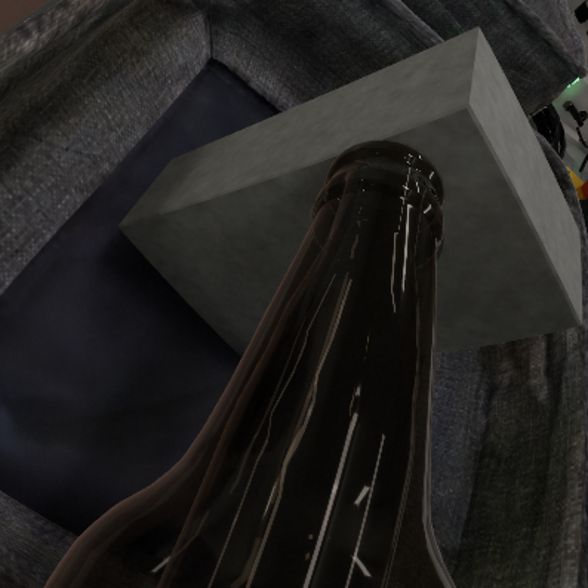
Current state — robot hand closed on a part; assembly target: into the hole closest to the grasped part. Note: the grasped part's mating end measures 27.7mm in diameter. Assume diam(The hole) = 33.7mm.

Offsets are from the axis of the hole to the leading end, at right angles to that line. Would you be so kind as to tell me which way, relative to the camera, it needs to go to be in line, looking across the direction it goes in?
Away from the camera
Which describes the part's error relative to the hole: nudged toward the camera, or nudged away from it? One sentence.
It's nudged toward the camera.
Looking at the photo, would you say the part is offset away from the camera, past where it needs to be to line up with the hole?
No
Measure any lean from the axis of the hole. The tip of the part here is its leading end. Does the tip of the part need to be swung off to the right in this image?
Yes.
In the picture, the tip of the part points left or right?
left
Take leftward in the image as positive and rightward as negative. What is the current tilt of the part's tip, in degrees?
4°
